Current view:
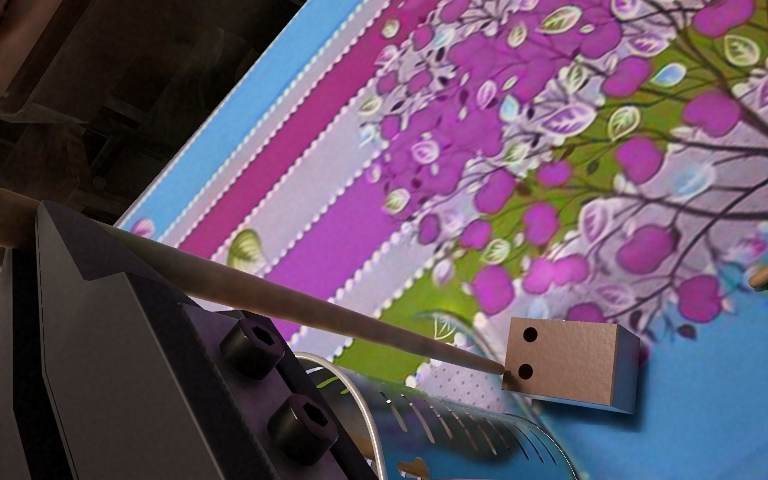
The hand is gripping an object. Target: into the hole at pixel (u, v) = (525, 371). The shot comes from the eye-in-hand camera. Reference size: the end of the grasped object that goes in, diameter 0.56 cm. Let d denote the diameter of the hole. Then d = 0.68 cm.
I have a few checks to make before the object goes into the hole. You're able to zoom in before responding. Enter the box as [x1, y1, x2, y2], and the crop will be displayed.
[460, 330, 560, 430]
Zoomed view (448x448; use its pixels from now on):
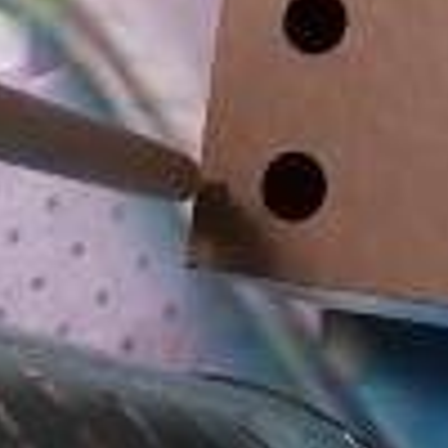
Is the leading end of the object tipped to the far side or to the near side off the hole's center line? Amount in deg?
far side, 11 degrees
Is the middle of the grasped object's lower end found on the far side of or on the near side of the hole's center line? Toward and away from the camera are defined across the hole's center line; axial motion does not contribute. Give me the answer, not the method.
far side
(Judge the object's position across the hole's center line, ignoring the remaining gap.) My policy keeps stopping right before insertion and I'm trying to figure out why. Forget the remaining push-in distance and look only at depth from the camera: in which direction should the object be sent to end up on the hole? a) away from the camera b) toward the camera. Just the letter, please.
b
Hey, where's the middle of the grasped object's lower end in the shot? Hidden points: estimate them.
(183, 179)
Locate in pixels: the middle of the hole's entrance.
(293, 186)
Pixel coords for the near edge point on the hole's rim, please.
(325, 197)
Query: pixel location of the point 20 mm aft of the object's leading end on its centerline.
(118, 159)
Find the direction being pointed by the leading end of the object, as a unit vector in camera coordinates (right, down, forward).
[0.46, 0.27, 0.85]
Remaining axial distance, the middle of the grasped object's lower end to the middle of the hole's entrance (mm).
3.6 mm
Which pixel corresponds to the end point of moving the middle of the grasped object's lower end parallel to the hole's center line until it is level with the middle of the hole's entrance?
(200, 185)
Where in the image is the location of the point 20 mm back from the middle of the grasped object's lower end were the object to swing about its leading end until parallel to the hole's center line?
(81, 144)
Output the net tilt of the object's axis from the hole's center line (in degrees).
11 degrees
